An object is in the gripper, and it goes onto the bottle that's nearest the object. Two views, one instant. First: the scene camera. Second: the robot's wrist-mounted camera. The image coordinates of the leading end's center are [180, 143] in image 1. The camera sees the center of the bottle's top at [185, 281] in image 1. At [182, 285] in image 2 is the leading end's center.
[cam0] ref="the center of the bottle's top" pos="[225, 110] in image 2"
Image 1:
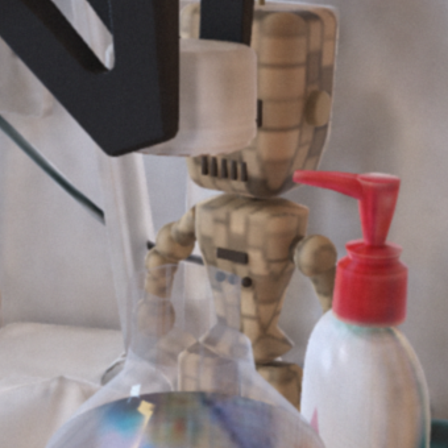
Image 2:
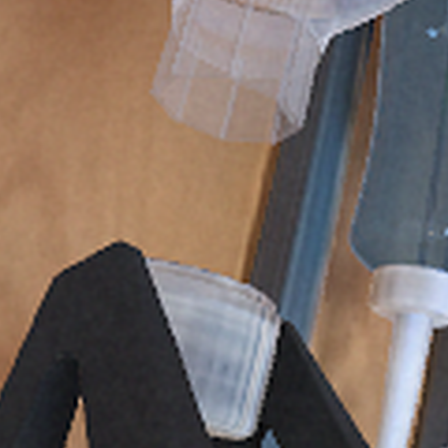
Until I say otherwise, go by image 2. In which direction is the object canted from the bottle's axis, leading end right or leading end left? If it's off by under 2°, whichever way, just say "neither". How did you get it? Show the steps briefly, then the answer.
Leading end at [182, 285]
10 mm back along its center line: [165, 353]
If it were straight, that would be at [164, 353]
The difference has a component of 1.3 px right
At about 7.24 px/mm, that's 1.3 / 7.24 = 0.2 mm
Its rear end leans asin(0.2 / 10) = 1° that way, so its leading end points left
Answer: neither
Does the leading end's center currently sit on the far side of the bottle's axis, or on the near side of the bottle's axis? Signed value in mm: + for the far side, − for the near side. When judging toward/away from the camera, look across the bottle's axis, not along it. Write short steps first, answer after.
Image 2: leading end at [182, 285], bottle at [225, 110]
Image 1: leading end at [180, 143], bottle at [185, 281]
Let g be the gap along the axis, d the offset away from image 2's camera, and s the offset to the right in image 2
s ≈ 0.4 mm
In image 2 it looks 25.3 mm out along the axis: 0.91 g + 0.41 d = 25.3
In image 1 it looks -1.6 mm across the axis (right is positive): 0.96 d - 0.27 s = -1.6
Solving: g = 28.5 mm, d = -1.6 mm
Answer: -1.6
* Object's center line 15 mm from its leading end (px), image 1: [181, 67]
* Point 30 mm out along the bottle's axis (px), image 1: [189, 136]
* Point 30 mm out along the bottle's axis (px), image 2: [176, 296]
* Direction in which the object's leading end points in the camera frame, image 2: [0.22, -0.90, 0.38]
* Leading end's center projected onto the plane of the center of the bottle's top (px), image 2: [229, 107]
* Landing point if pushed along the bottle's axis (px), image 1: [177, 281]
